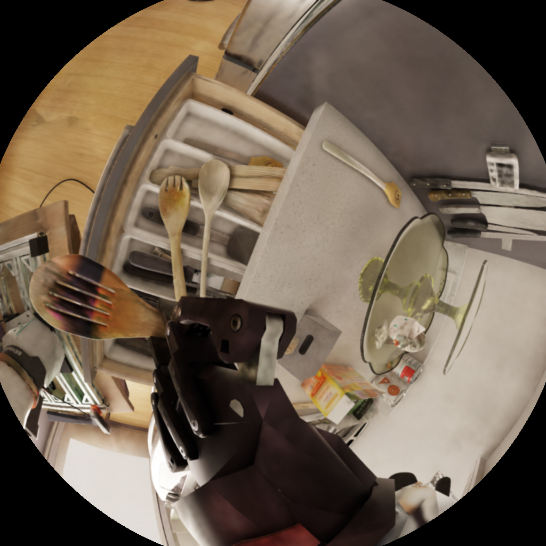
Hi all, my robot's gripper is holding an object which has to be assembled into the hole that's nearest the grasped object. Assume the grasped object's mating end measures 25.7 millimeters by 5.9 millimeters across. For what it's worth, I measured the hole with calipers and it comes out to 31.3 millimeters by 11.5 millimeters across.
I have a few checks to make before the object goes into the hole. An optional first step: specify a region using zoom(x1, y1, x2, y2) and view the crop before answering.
zoom(250, 290, 350, 390)
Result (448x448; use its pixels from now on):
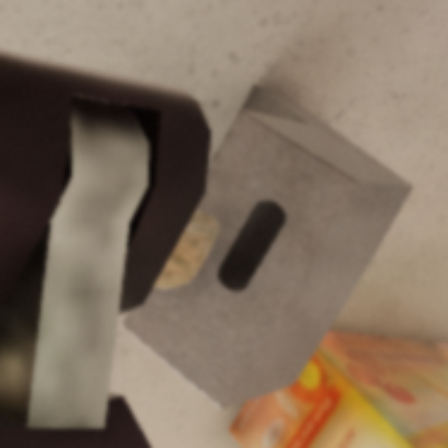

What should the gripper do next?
Swing the object's rear end 4° down in the image and 6° toward the camera, pivoting on its leading end. Move the object 8 mm toward the camera. Then push it straight in.

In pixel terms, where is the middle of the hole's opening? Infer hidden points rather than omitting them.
[251, 246]

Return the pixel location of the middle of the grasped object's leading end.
[204, 251]

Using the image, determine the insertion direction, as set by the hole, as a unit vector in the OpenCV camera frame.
[0.60, 0.28, 0.75]

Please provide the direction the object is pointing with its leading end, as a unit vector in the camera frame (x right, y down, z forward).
[0.68, 0.32, 0.66]

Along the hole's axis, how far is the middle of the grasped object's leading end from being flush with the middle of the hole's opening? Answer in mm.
15 mm

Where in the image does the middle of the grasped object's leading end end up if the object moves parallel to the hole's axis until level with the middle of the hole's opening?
[228, 250]

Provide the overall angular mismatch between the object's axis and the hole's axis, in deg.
7°
